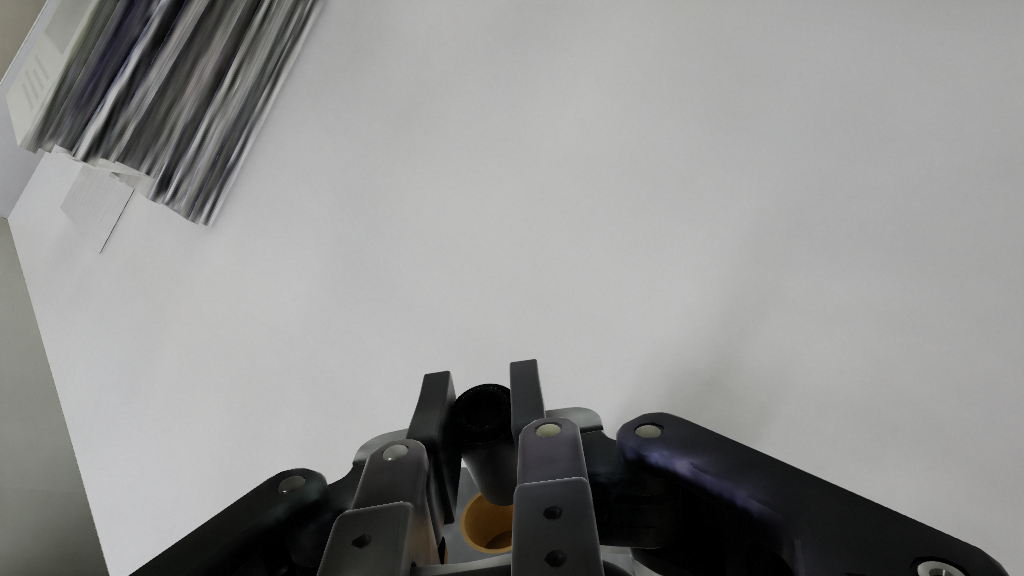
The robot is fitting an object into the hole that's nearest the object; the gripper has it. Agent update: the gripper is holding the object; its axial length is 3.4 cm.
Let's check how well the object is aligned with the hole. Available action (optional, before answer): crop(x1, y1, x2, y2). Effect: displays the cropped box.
crop(340, 256, 660, 576)
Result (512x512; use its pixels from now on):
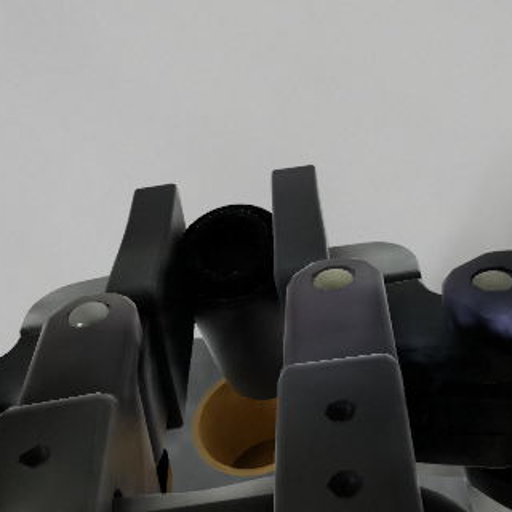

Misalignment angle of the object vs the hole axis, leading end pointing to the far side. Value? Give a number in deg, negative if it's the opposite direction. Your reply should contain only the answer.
11

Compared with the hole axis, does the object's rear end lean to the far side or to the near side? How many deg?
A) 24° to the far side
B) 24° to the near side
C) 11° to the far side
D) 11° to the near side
D

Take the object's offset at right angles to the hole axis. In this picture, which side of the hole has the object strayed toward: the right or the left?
It has strayed toward the right.

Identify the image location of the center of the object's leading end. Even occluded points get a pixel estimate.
[265, 358]

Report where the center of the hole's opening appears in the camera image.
[255, 416]

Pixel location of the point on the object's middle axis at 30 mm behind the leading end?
[233, 257]

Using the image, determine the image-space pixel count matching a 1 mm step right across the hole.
5.4

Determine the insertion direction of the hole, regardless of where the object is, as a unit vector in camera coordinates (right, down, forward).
[0.18, 0.86, 0.48]

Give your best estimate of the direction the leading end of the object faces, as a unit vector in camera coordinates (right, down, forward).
[0.17, 0.75, 0.64]

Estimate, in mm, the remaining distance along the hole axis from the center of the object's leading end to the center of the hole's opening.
14.1 mm

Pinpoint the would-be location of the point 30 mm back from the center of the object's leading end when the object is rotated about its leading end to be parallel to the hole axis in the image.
[231, 230]

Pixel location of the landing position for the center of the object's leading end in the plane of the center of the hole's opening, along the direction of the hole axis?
[279, 411]

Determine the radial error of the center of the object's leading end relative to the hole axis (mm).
4.6 mm
